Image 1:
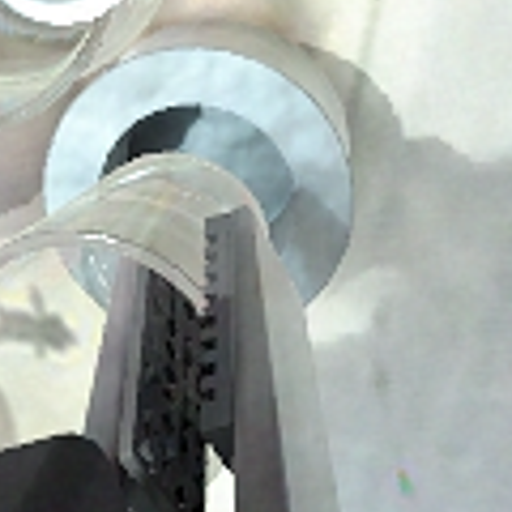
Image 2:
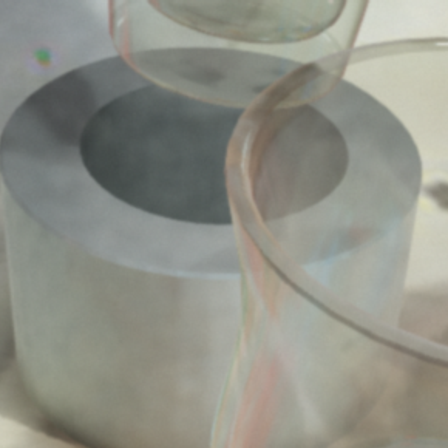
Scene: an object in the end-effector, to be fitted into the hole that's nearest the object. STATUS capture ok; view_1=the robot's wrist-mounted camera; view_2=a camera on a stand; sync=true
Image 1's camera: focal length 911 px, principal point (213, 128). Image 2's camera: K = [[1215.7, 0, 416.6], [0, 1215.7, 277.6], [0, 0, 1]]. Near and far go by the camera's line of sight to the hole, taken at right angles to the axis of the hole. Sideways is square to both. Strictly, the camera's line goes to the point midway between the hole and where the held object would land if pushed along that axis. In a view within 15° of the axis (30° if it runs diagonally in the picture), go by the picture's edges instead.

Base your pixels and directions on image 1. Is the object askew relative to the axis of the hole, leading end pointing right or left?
Right

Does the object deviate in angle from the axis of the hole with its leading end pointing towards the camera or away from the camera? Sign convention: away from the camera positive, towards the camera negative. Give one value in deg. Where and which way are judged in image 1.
-4

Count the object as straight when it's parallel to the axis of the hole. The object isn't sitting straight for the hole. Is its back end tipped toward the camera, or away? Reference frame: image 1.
Away

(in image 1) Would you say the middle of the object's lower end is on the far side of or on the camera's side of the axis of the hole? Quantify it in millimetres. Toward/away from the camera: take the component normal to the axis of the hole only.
Far side, 2.3 mm

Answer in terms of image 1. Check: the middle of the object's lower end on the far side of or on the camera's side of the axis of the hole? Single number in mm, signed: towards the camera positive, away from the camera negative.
-2.3
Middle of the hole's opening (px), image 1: (195, 201)
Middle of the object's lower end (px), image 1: (179, 237)
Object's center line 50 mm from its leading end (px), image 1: (100, 362)
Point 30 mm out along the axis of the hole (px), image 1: (175, 252)
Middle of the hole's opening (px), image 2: (216, 146)
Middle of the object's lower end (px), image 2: (228, 52)
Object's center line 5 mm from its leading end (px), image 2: (233, 24)
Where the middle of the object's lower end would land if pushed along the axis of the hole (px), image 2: (224, 140)
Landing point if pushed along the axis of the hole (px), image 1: (190, 210)
